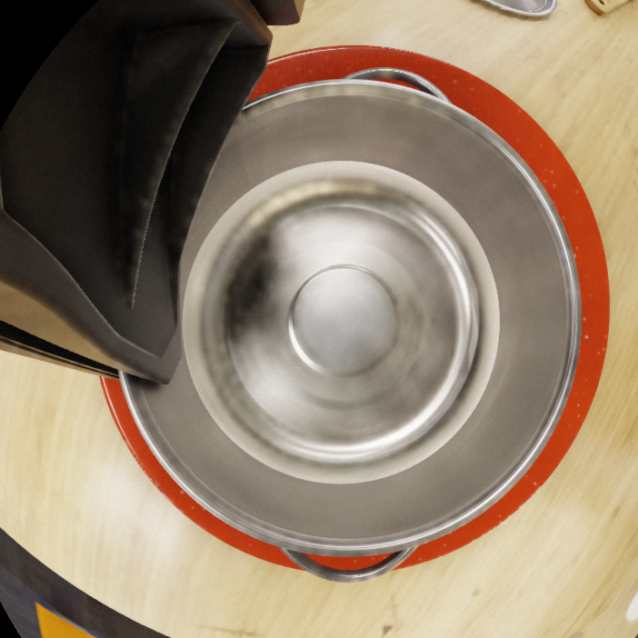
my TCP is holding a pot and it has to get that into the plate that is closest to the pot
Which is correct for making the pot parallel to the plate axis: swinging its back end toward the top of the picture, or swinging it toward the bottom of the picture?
down

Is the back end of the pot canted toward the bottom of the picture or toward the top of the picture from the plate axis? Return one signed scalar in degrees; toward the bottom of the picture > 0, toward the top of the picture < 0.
-5

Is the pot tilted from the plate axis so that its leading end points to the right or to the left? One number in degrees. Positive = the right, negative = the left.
0

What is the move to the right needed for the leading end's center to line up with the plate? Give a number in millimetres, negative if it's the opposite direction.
18

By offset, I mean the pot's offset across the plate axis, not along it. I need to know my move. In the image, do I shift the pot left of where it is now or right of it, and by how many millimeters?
Right of it, 18 mm

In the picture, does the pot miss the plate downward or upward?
It misses downward in the picture.

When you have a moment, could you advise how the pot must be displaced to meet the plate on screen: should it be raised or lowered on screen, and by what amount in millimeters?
Raised, 7 mm

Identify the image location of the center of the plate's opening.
(388,302)

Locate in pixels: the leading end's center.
(344,320)

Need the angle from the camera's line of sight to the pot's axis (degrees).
8°

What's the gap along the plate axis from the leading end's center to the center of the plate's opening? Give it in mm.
Can't tell exactly when looking along the axis: roughly 1 to 16 mm. A look from the side would help.

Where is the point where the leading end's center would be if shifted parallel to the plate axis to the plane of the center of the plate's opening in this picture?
(342,320)

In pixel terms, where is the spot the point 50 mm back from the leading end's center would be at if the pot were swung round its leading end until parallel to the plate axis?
(371,323)
